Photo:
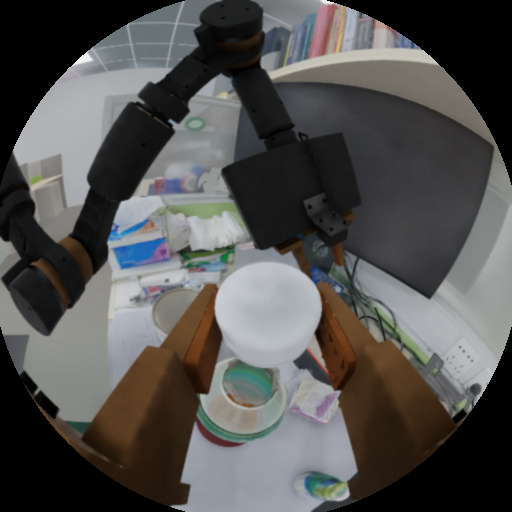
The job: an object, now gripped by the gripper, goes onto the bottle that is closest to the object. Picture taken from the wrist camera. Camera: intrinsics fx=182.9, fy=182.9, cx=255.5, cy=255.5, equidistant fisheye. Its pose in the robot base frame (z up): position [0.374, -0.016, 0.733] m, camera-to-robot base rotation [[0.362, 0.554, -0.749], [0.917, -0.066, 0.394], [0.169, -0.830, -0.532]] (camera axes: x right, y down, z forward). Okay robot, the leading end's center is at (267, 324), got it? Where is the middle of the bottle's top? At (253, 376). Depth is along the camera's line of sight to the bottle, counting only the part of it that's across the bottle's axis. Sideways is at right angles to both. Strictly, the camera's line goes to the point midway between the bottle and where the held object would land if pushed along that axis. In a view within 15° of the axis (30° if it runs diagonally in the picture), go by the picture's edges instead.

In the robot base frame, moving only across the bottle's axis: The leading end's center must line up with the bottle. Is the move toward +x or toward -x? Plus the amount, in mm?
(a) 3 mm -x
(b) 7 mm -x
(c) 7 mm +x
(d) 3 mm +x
c

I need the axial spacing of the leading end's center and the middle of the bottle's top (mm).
30

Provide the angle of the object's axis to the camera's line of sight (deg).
25

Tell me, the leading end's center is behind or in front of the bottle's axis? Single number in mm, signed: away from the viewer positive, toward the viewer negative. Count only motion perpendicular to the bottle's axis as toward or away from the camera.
+8

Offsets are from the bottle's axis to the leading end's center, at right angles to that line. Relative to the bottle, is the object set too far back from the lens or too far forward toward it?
Too far back from the lens, 8 mm.

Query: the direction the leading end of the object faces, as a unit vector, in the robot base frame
[-0.09, 0.26, -0.96]

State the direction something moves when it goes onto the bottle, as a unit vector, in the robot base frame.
[0.00, 0.00, -1.00]

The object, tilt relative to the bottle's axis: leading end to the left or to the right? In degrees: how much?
7° right

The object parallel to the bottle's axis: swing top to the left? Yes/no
No

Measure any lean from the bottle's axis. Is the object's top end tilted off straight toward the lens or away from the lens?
Toward the lens, 14 degrees.

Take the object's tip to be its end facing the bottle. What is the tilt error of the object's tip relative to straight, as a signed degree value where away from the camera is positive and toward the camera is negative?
+14°

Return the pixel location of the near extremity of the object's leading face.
(251, 365)

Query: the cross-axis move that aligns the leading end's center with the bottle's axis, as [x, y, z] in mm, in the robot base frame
[7.4, -3.0, 0.0]

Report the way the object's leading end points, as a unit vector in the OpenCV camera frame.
[0.04, 0.73, 0.68]

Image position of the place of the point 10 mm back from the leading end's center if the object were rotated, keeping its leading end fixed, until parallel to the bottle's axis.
(274, 304)

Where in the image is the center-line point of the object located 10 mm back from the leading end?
(268, 309)
